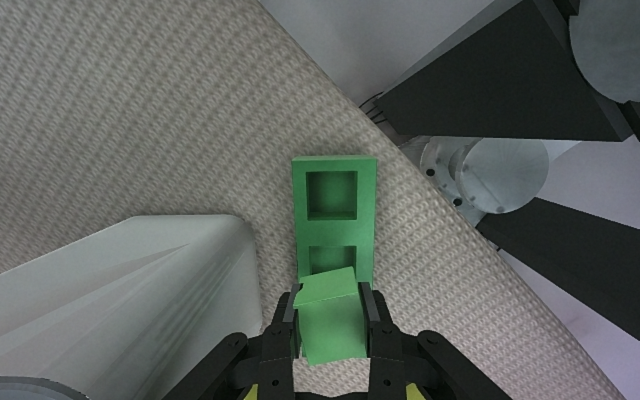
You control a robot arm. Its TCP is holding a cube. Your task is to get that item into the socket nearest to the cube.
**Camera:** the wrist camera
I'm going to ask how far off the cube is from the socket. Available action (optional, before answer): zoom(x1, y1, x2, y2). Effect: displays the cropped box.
zoom(230, 230, 370, 370)
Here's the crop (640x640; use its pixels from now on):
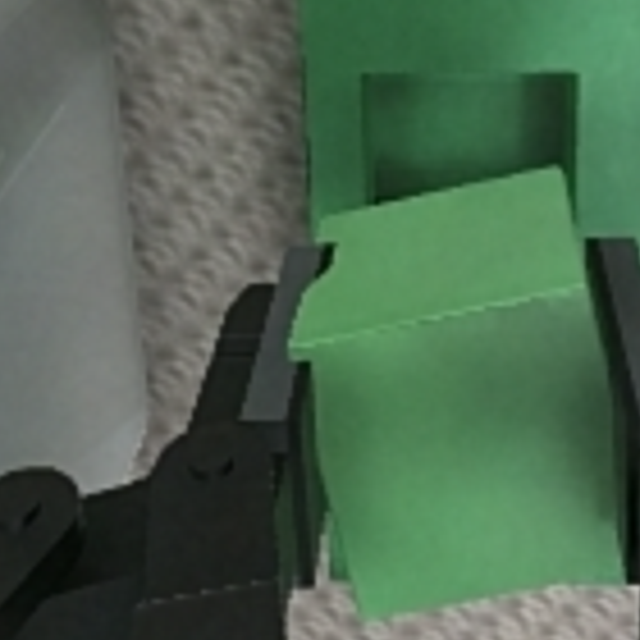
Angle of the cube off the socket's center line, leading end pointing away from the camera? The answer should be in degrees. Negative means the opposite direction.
8
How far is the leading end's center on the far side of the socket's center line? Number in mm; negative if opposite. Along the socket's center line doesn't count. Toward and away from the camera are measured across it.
2.1
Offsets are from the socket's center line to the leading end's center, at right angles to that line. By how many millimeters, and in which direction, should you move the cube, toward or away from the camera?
2.1 mm toward the camera
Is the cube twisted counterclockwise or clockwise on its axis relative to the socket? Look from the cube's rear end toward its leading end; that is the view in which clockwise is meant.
counterclockwise
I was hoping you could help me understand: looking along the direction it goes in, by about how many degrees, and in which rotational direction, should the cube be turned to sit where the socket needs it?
13° clockwise
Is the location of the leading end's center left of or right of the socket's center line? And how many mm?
left, 0.8 mm
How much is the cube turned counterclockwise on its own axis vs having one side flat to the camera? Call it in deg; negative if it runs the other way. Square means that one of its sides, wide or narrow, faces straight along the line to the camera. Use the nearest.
12
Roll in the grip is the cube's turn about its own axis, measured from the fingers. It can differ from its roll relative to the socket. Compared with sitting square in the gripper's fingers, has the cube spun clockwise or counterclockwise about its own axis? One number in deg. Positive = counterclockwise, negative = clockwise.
11
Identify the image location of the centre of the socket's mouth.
(469, 170)
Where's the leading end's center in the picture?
(468, 302)
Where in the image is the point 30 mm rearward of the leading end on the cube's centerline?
(471, 427)
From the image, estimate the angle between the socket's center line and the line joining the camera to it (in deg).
30°
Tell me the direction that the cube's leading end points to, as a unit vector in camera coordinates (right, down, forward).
[0.04, -0.12, 0.99]
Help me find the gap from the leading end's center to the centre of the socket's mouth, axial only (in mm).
34.0 mm
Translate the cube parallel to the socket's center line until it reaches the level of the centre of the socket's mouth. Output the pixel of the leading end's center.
(465, 180)
